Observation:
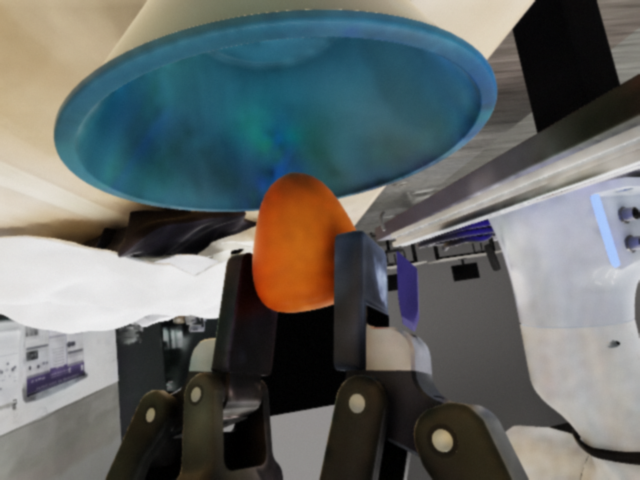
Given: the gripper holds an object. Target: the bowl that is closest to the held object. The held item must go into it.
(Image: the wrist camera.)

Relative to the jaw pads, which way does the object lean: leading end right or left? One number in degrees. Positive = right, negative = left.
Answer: -1
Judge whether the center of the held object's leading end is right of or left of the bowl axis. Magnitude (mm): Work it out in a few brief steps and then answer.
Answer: Leading end at (292,172), bowl at (289,162)
Gap along the axis ≈ 0.5 mm
Pushed straight in, it lands at (292,170)
Its miss has a component of 1.6 px right
Scale that way ≈ 3.07 px/mm
Offset = 1.6 / 3.07 = 0.5 mm
So: 0.5 mm right
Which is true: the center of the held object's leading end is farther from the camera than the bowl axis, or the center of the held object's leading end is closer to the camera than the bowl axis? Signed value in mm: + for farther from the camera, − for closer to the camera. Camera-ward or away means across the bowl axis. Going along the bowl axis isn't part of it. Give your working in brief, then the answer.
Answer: Leading end at (292,172), bowl at (289,162)
Gap along the axis ≈ 0.5 mm
Pushed straight in, it lands at (292,170)
Its miss has a component of 8.6 px farther from the camera
Scale that way ≈ 1.06 px/mm
Offset = 8.6 / 1.06 = 8.1 mm
So: +8.1
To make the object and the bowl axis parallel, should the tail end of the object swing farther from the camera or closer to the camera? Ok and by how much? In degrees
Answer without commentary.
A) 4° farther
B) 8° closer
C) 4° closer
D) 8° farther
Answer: C
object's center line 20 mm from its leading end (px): (302,230)
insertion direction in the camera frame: [-0.15, -0.98, 0.14]
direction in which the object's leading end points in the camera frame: [-0.17, -0.98, 0.07]
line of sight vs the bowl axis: 70°
